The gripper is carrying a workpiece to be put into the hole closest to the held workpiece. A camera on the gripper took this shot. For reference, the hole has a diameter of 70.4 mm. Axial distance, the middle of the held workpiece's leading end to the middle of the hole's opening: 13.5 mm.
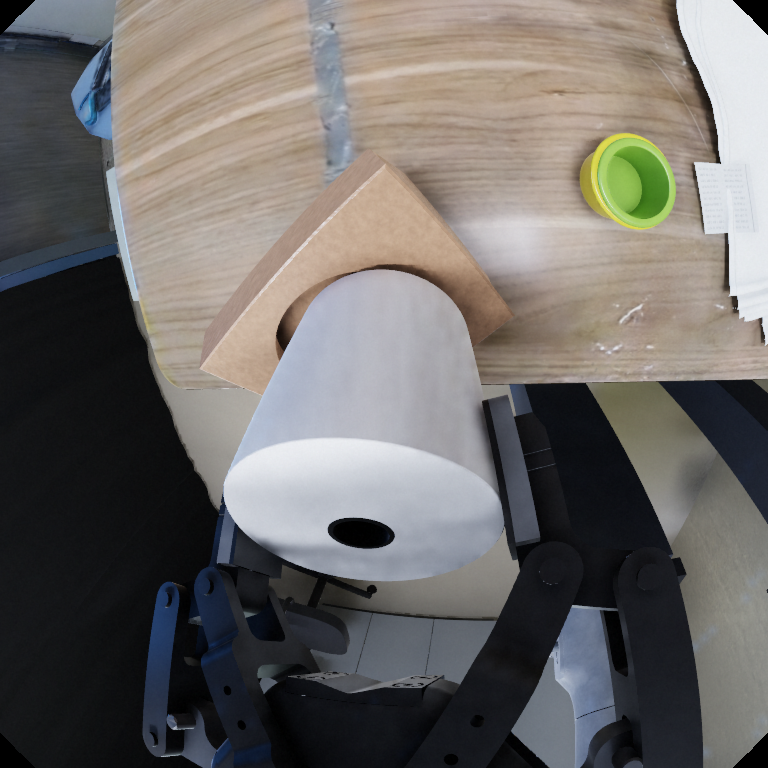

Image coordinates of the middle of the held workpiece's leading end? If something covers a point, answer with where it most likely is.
[383, 350]

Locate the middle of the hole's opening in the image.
[356, 340]

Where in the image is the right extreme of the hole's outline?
[432, 316]

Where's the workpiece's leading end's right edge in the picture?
[469, 335]

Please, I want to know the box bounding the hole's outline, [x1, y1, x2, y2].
[275, 271, 432, 392]

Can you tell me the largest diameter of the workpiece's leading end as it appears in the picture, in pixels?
170 px

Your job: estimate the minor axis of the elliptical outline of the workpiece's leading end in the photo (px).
142 px

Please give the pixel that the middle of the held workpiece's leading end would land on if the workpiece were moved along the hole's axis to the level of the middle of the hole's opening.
[375, 328]

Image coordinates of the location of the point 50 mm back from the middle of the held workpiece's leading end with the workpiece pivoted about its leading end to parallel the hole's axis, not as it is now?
[421, 456]

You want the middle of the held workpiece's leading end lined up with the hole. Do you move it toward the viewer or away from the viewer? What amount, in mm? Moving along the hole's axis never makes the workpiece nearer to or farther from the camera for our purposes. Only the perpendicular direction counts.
Away, 2.9 mm

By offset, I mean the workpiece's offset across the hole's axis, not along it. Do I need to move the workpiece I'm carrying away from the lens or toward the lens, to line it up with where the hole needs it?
I need to move it away from the lens.

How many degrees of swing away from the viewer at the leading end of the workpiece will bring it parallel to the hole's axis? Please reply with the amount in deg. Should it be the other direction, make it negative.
-15

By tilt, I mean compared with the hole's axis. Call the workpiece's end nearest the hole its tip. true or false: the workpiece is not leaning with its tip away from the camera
false

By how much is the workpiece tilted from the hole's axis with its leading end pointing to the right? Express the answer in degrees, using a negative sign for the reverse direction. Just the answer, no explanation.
+15

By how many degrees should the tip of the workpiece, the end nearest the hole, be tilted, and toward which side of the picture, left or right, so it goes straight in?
15° to the left
